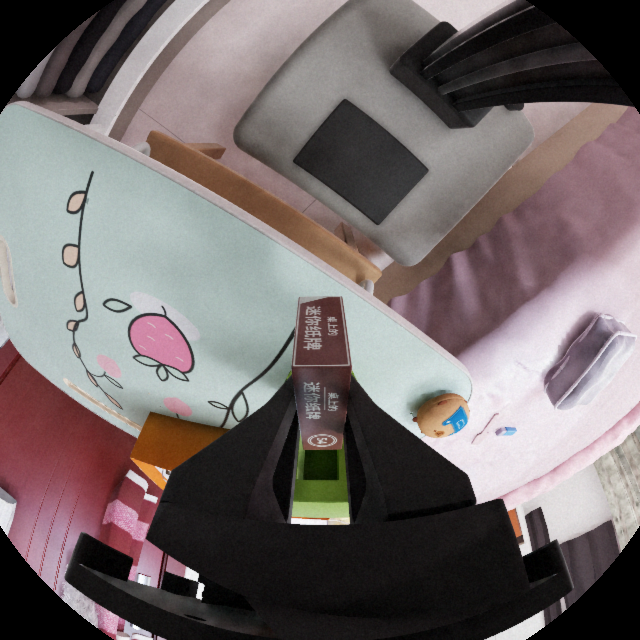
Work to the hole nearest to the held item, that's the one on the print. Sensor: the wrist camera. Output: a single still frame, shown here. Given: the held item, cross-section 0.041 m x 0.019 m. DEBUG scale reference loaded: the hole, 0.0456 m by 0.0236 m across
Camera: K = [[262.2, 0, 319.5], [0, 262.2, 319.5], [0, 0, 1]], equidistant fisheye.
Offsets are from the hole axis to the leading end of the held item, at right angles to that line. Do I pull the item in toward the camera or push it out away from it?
Pull it in toward the camera, 4.8 mm.
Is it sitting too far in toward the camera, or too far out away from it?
Too far out away from it
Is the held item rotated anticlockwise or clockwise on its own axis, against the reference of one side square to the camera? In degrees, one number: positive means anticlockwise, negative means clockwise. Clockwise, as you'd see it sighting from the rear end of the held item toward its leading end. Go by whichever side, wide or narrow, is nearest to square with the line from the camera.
0.2
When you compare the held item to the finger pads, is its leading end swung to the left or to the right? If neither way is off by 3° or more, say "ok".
ok
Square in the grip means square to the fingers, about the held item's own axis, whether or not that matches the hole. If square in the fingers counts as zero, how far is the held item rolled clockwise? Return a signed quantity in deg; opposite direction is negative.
-1.3
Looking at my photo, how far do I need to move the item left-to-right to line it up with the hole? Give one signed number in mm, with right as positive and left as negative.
-2.7 mm
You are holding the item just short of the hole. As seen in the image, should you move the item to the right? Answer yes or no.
No
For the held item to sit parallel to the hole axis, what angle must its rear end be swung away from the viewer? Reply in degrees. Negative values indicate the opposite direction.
1.4
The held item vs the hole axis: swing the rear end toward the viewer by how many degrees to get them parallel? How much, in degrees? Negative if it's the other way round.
-1.4
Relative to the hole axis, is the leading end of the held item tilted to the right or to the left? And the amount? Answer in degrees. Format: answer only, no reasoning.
Left, 1.0°
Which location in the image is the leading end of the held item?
(321, 415)
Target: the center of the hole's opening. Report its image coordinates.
(318, 445)
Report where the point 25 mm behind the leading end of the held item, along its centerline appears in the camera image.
(321, 387)
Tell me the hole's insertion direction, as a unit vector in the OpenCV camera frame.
[0.03, 0.81, 0.59]
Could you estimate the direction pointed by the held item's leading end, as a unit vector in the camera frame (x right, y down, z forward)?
[0.01, 0.79, 0.61]
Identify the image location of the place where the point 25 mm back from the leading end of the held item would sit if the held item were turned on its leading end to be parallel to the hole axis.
(320, 386)
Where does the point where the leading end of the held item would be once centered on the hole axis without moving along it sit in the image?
(317, 423)
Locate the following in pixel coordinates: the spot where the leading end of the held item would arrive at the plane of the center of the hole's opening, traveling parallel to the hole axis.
(322, 438)
